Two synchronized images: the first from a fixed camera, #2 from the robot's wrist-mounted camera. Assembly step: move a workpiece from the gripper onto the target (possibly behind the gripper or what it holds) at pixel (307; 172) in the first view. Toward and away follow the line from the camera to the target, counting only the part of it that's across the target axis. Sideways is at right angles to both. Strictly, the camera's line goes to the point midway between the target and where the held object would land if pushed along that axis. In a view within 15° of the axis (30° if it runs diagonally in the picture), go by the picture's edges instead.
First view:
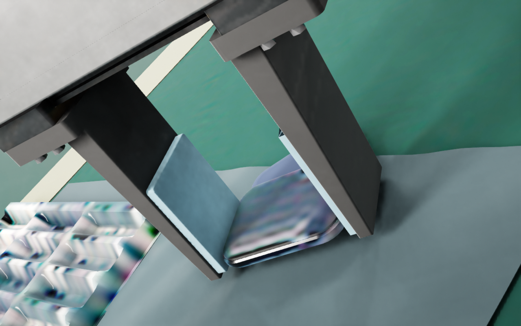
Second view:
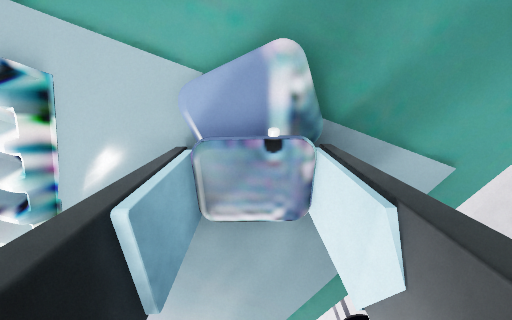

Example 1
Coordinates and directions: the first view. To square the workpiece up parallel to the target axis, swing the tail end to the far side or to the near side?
near side

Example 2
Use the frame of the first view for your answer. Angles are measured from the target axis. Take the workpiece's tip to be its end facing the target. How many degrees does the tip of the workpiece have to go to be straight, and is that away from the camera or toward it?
2°, away from the camera

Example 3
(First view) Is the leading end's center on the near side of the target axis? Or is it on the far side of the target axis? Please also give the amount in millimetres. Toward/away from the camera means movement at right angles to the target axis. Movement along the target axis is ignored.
near side, 18.5 mm
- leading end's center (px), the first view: (294, 214)
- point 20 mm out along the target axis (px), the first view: (275, 132)
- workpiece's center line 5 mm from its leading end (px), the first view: (285, 204)
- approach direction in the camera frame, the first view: [0.56, 0.68, 0.48]
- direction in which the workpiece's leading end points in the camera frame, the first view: [0.56, 0.70, 0.45]
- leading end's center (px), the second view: (254, 175)
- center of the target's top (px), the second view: (252, 117)
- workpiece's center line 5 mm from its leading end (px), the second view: (254, 181)
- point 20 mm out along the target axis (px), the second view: (253, 130)
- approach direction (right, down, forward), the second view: [-0.02, -0.39, 0.92]
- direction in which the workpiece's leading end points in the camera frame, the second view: [-0.01, -0.36, 0.93]
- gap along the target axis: 2.1 mm
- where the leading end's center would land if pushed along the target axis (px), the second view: (254, 172)
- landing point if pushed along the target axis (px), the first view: (297, 218)

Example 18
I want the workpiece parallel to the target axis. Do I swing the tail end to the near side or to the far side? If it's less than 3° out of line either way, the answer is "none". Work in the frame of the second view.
none

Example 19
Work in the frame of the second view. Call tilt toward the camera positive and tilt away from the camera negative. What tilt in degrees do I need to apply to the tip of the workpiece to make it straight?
+2°
